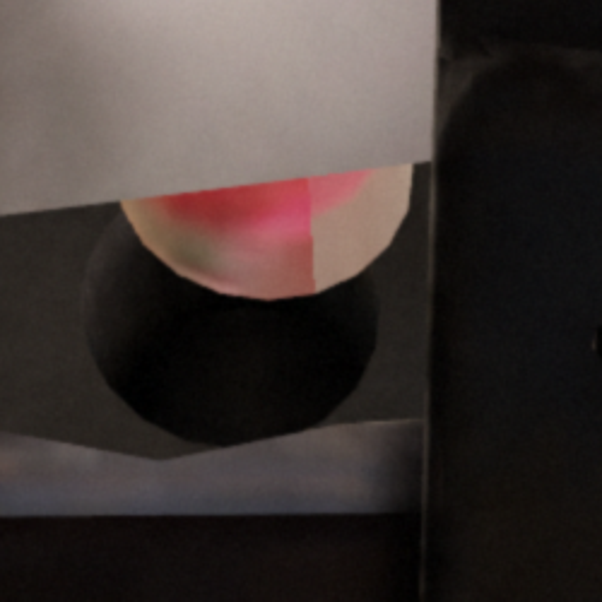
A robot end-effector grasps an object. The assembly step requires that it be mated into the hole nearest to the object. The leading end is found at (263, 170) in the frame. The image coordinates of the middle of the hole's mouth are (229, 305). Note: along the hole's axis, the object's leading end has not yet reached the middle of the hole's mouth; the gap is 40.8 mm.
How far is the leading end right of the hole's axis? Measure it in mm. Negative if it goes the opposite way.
3.8
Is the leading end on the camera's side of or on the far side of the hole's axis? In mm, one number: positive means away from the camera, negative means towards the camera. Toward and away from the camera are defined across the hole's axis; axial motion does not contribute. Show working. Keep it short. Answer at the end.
Leading end at (263, 170), hole at (229, 305)
Gap along the axis ≈ 40.8 mm
Pushed straight in, it lands at (293, 393)
Its miss has a component of 96.7 px towards the camera
Scale that way ≈ 12.94 px/mm
Offset = 96.7 / 12.94 = 7.5 mm
Final answer: -7.5
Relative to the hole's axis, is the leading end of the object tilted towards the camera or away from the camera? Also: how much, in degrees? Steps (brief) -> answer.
Leading end at (263, 170)
10 mm back along its center line: (254, 87)
If it were straight, that would be at (254, 105)
The difference has a component of 18.5 px away from the camera
At about 14.79 px/mm, that's 18.5 / 14.79 = 1.3 mm
Its back end leans asin(1.3 / 10) = 7° that way, so its leading end points towards the camera
Final answer: 7 deg towards
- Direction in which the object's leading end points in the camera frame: [0.10, 0.67, 0.74]
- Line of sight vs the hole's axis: 22 deg
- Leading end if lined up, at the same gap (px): (190, 73)
